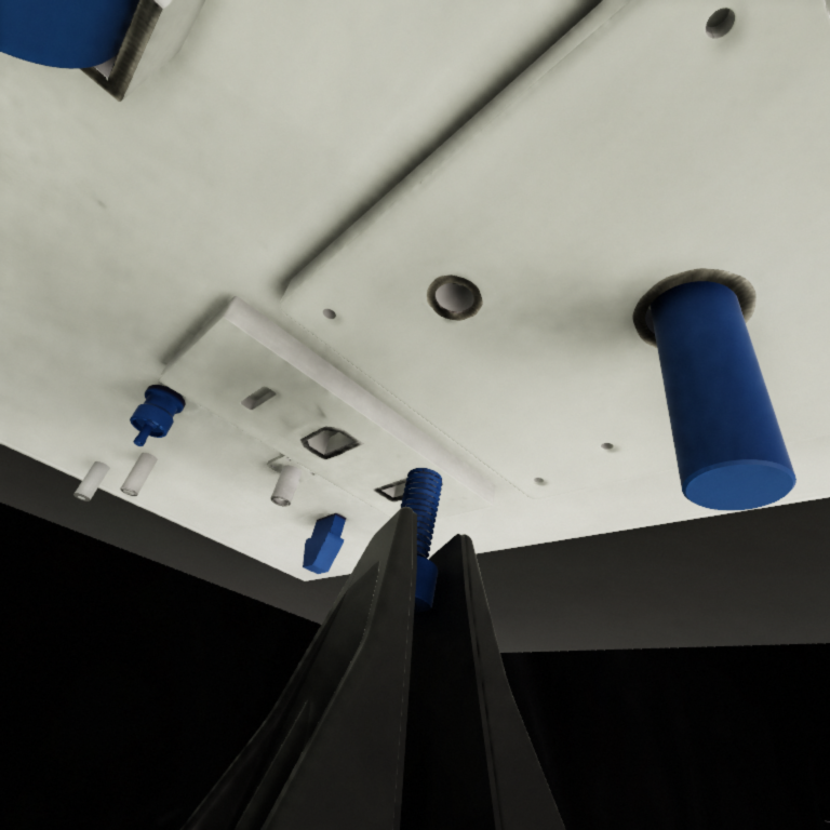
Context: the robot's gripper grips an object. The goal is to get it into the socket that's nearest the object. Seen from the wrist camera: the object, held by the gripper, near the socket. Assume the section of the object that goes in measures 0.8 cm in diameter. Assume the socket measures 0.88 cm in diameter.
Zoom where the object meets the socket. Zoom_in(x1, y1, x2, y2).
zoom_in(260, 210, 600, 550)
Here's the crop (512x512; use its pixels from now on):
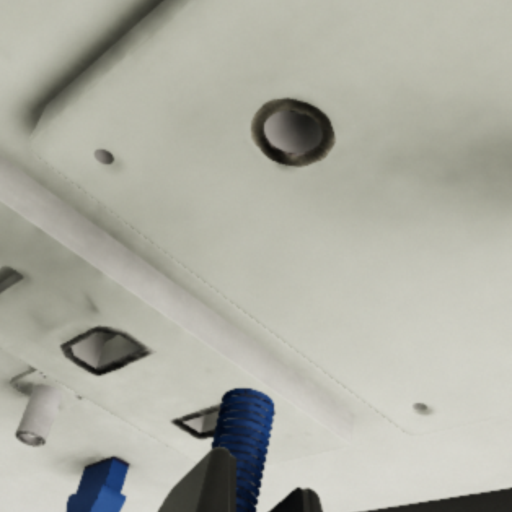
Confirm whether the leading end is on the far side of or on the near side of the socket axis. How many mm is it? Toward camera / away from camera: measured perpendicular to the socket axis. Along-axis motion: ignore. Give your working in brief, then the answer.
Leading end at [249, 402], socket at [292, 134]
Gap along the axis ≈ 33.9 mm
Pushed straight in, it lands at [285, 233]
Its miss has a component of 97.8 px to the far side
Scale that way ≈ 4.39 px/mm
Offset = 97.8 / 4.39 = 22.3 mm
Answer: far side, 22.3 mm
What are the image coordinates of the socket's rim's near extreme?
[297, 110]
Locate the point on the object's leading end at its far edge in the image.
[246, 415]
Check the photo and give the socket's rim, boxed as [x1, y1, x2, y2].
[263, 110, 322, 156]
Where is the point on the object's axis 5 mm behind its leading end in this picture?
[242, 432]
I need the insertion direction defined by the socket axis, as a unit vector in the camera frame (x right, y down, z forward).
[0.20, -0.80, 0.57]
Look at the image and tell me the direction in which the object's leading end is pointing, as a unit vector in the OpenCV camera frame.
[0.19, -0.79, 0.58]
